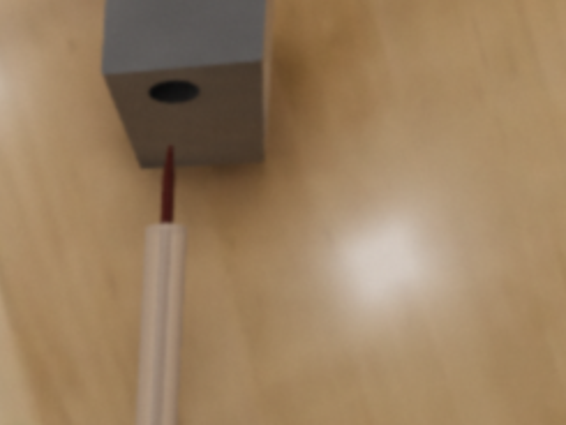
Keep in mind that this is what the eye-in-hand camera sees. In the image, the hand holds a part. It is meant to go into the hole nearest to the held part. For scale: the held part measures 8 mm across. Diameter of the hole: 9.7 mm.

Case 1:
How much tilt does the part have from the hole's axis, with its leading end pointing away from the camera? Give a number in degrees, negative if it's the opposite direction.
0
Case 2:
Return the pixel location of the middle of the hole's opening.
(174, 92)
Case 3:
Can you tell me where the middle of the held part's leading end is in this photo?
(170, 146)
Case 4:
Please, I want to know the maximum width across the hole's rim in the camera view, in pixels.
51
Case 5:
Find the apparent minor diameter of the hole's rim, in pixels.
22
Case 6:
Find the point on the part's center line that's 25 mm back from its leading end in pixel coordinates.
(163, 275)
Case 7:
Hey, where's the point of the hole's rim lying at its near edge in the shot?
(174, 80)
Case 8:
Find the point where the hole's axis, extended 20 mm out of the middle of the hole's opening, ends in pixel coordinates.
(167, 196)
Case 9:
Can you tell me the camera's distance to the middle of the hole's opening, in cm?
18.7 cm
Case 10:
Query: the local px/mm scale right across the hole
5.3
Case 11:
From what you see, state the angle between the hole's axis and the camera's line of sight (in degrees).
66
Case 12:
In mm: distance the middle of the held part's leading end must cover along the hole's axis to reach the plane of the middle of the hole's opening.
9.7 mm
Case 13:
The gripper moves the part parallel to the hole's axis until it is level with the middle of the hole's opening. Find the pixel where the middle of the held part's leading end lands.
(173, 95)
